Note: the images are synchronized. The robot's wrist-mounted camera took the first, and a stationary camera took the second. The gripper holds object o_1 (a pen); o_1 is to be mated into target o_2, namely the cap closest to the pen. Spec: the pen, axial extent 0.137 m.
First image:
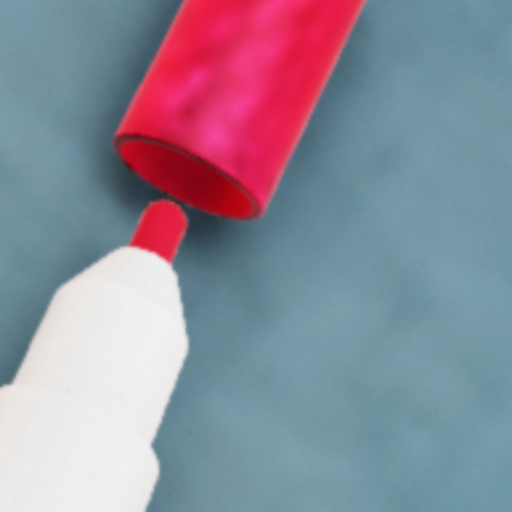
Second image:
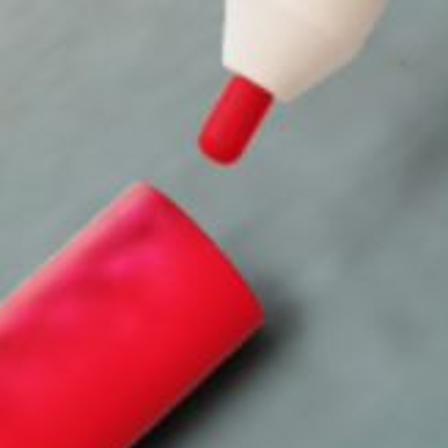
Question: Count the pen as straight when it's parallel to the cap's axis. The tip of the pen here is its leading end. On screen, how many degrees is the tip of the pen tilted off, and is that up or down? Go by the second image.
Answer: 18°, down

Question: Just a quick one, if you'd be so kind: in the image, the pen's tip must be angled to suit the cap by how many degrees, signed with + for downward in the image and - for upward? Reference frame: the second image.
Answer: -18°

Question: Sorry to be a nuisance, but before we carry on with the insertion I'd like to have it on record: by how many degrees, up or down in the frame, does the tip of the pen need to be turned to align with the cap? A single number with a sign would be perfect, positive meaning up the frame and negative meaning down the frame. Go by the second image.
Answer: +18°

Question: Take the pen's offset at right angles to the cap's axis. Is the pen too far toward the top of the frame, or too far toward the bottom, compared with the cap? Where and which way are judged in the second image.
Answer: Too far toward the top

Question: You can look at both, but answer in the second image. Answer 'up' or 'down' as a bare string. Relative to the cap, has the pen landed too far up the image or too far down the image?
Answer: up

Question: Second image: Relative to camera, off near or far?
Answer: Near

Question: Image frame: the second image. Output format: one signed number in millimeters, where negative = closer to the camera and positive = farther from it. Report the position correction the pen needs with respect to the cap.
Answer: 4.1

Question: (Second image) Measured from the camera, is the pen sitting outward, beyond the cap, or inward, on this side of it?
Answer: Inward

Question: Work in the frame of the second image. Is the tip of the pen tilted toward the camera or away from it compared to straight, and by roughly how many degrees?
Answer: Away from the camera, 11°

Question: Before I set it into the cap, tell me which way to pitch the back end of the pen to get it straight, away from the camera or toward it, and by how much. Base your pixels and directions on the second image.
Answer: Away from the camera by 11°
